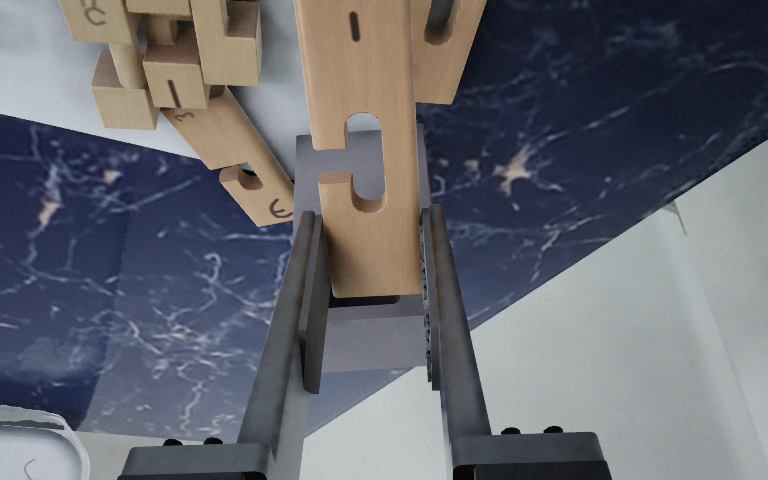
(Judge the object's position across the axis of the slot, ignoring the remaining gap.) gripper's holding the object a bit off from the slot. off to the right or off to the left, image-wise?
to the right
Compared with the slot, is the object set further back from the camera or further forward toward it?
Further forward
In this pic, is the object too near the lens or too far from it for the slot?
Too near
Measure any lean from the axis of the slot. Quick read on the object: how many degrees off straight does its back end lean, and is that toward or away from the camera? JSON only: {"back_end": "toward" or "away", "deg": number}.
{"back_end": "away", "deg": 28}
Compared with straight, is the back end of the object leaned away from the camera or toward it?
Away from the camera
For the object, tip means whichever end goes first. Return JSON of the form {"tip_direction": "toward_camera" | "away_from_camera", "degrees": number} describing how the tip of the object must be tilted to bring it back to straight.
{"tip_direction": "away_from_camera", "degrees": 28}
